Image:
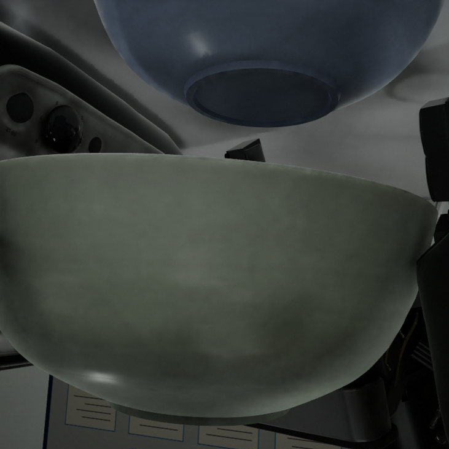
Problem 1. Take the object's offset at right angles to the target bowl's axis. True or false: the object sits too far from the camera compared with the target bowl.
False
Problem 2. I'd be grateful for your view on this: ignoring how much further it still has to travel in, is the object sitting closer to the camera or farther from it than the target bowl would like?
closer
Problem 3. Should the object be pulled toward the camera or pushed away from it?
pushed
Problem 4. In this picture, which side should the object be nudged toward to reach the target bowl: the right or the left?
It should be nudged toward the right.
